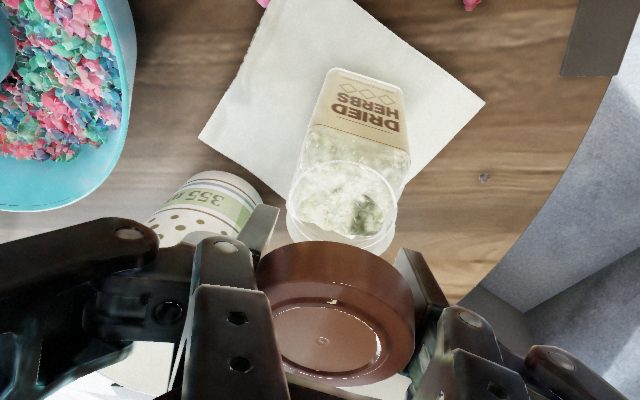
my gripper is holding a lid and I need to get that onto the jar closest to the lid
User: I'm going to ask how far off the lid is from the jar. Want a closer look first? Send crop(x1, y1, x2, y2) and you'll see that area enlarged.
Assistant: crop(150, 80, 470, 400)
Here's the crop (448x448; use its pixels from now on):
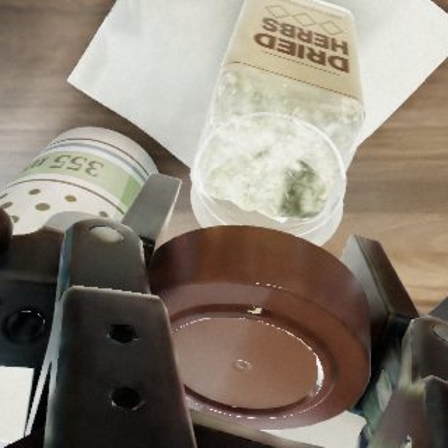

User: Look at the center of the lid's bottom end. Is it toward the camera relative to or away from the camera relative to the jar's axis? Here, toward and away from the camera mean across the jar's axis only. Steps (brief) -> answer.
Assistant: Leading end at (250, 309), jar at (265, 204)
Gap along the axis ≈ 36.1 mm
Pushed straight on, it lands at (266, 196)
Its miss has a component of 8.4 px toward the camera
Scale that way ≈ 3.19 px/mm
Offset = 8.4 / 3.19 = 2.6 mm
Final answer: toward

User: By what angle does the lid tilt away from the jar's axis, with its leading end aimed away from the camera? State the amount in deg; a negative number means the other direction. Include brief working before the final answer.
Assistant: Leading end at (250, 309)
10 mm back along its center line: (243, 354)
If it were straight, that would be at (244, 352)
The difference has a component of 1.5 px away from the camera
At about 3.51 px/mm, that's 1.5 / 3.51 = 0.4 mm
Its back end leans asin(0.4 / 10) = 2° that way, so its leading end points toward the camera
Final answer: -2

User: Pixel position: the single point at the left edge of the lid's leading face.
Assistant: (137, 290)

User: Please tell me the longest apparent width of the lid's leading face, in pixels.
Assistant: 235 px

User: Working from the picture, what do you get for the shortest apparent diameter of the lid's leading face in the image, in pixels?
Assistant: 149 px

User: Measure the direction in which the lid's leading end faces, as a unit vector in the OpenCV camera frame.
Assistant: [0.14, -0.60, 0.79]

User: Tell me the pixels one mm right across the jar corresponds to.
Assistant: 4.0

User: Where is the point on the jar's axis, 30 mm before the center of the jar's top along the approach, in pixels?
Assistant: (253, 295)
